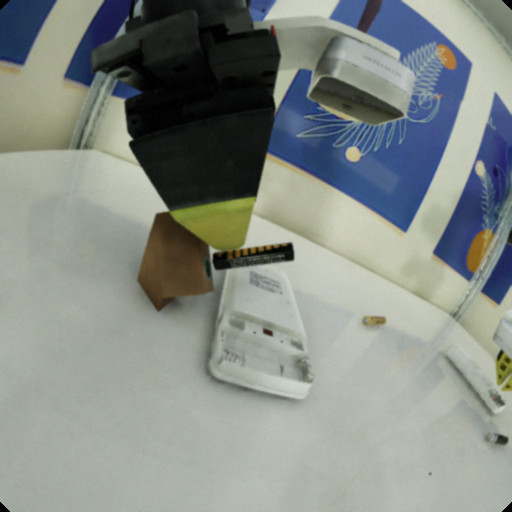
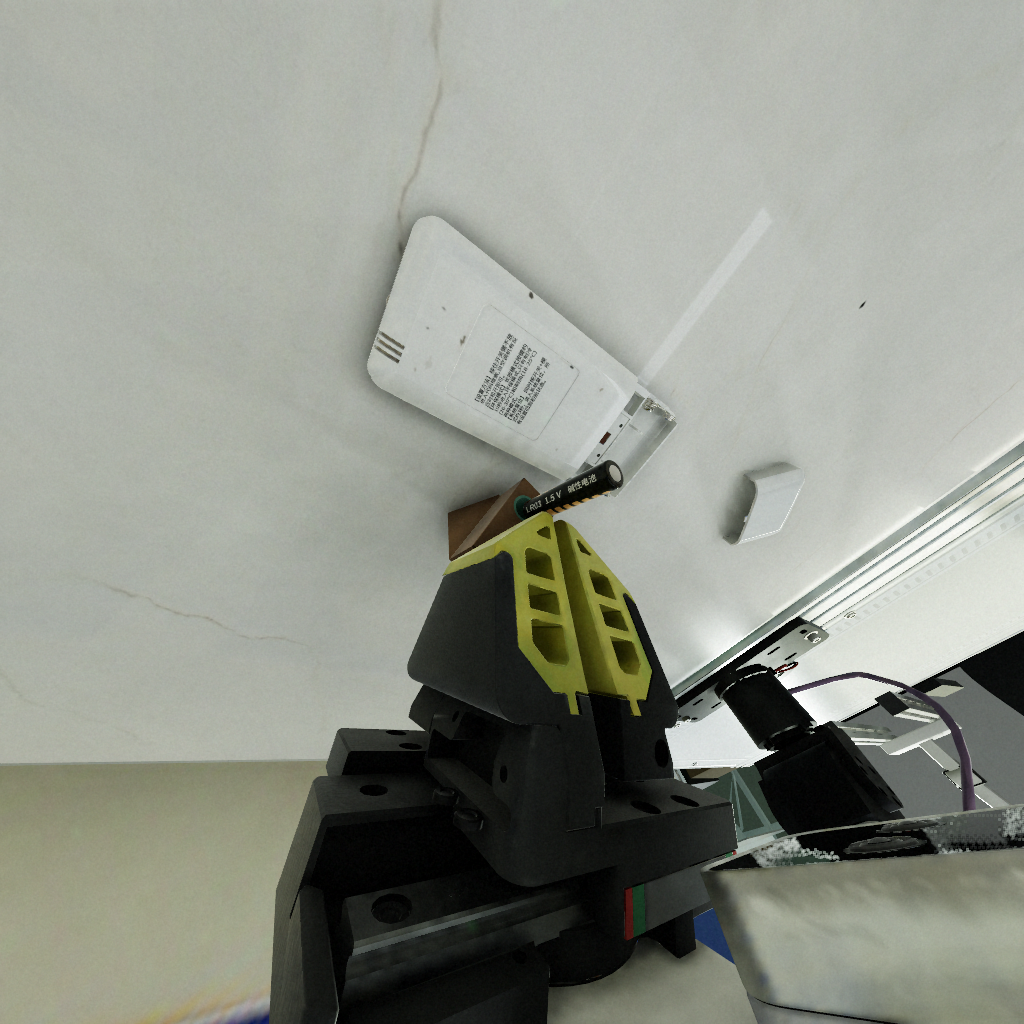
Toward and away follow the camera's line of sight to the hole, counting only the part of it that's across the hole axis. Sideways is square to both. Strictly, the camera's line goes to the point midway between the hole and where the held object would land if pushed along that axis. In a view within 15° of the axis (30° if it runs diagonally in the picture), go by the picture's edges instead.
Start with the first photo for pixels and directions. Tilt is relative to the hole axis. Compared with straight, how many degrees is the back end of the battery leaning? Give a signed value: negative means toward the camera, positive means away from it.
-4°

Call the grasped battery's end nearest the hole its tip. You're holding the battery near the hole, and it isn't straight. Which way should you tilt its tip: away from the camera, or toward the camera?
toward

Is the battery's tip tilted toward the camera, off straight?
No.

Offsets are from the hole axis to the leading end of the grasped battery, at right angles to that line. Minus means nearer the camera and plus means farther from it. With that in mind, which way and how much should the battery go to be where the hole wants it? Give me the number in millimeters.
+1.2 mm

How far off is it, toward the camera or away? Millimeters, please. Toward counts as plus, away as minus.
+1.2 mm

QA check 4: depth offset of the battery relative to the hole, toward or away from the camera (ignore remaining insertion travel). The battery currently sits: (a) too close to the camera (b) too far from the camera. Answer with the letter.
a

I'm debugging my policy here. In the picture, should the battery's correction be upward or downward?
Downward

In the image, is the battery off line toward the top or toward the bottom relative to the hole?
Toward the top
